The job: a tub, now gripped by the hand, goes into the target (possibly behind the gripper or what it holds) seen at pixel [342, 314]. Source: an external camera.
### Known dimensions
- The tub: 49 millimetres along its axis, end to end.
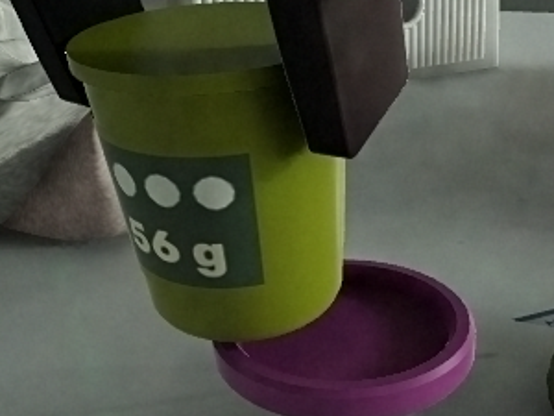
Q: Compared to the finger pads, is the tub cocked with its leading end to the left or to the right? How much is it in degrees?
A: 0 degrees

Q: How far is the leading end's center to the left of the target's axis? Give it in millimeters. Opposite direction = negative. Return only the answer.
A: 18

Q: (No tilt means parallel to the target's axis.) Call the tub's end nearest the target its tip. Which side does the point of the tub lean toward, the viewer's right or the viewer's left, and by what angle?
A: The viewer's right, 2°

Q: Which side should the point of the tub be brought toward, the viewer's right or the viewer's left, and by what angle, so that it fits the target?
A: The viewer's left, 2°

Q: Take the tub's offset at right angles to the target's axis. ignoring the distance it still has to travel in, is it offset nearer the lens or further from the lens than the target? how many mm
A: further from the lens, 6 mm

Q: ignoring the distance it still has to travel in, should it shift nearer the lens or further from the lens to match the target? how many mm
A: nearer the lens, 6 mm

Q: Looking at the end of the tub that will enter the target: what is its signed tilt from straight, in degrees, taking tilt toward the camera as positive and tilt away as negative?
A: -5°
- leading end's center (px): [247, 286]
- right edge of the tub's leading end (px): [342, 280]
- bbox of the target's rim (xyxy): [233, 266, 454, 377]
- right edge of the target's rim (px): [453, 309]
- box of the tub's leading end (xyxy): [152, 239, 341, 344]
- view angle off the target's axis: 60 degrees
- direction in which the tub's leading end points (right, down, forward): [0.04, 0.87, 0.48]
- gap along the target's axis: 4 mm
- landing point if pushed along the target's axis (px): [248, 302]
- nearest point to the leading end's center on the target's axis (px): [342, 297]
